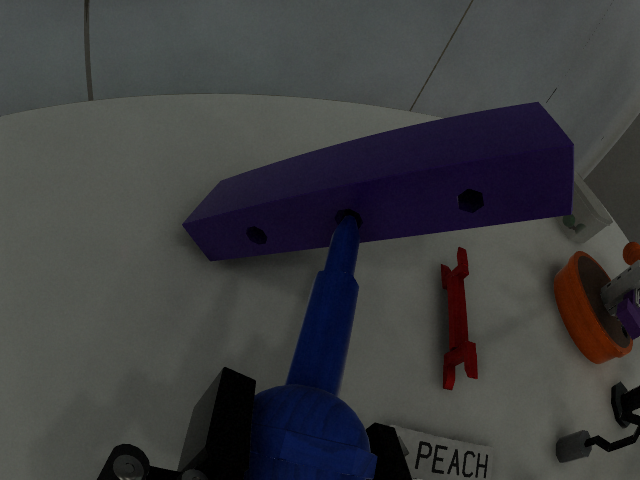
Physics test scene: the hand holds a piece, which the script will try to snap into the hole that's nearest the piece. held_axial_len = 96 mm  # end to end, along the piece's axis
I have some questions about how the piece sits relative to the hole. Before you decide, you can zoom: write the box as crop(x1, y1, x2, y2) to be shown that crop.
crop(280, 130, 420, 270)
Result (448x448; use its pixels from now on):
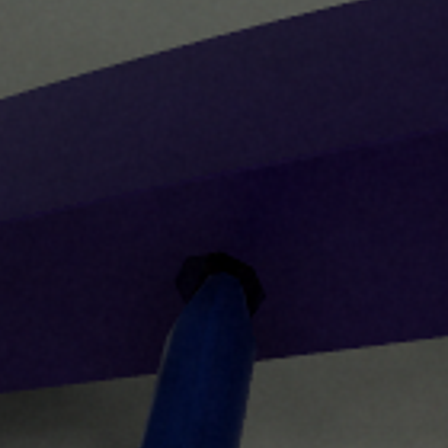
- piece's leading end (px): (223, 285)
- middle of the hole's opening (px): (219, 288)
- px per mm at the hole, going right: 8.4
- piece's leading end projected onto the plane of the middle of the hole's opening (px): (232, 261)
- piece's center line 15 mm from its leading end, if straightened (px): (190, 376)
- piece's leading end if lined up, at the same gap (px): (210, 312)

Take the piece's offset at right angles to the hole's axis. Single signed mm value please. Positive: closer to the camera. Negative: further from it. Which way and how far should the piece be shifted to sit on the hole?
-4.6

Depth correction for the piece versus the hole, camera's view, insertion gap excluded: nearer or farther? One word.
farther

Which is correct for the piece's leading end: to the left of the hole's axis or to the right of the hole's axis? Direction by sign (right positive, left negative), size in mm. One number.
0.3

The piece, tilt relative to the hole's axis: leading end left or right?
left

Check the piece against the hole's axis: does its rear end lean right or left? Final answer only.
right

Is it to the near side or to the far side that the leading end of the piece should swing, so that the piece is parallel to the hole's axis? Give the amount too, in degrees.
1.5° to the far side
